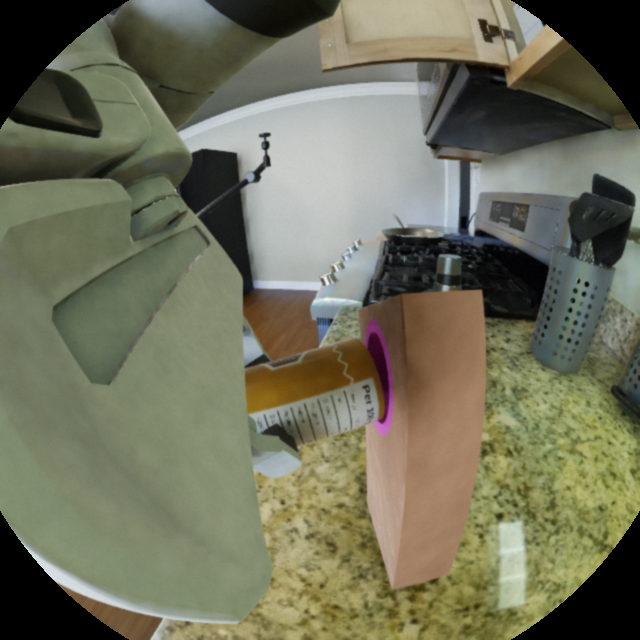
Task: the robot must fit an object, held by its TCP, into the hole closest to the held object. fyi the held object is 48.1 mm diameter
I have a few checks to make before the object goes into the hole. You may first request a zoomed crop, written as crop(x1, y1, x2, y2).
crop(190, 260, 400, 470)
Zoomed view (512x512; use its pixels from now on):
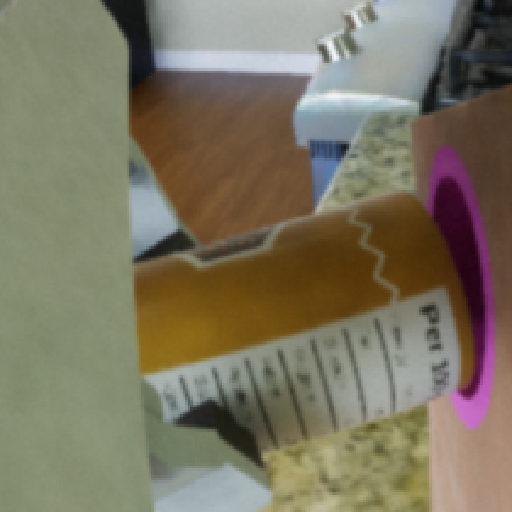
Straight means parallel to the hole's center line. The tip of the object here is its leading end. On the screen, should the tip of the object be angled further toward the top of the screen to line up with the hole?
No
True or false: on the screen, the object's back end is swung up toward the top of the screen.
False
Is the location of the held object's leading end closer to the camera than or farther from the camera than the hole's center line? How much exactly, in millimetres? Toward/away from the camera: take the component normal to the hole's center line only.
Hard to tell from this view: probably between 4.0 mm closer and 7.0 mm farther. A closer look or another angle would help.
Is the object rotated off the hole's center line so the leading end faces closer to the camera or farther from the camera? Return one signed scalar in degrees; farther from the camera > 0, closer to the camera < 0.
6.0
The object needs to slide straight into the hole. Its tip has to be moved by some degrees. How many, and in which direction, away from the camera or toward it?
6.0 degrees, toward the camera.
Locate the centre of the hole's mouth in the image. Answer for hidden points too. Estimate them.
[454, 287]
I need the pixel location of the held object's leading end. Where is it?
[429, 289]
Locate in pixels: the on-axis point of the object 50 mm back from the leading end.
[216, 355]
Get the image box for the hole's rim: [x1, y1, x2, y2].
[431, 174, 485, 399]
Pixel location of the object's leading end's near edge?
[462, 282]
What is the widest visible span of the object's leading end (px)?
209 px
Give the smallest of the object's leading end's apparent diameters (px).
58 px
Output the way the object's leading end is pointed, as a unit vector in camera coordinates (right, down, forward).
[0.95, -0.26, 0.16]
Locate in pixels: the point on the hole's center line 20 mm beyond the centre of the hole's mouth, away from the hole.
[367, 296]
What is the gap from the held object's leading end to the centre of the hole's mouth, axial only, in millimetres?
5.7 mm
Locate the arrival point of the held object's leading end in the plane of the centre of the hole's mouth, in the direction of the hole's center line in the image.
[453, 286]
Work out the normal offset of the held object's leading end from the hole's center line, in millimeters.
0.6 mm
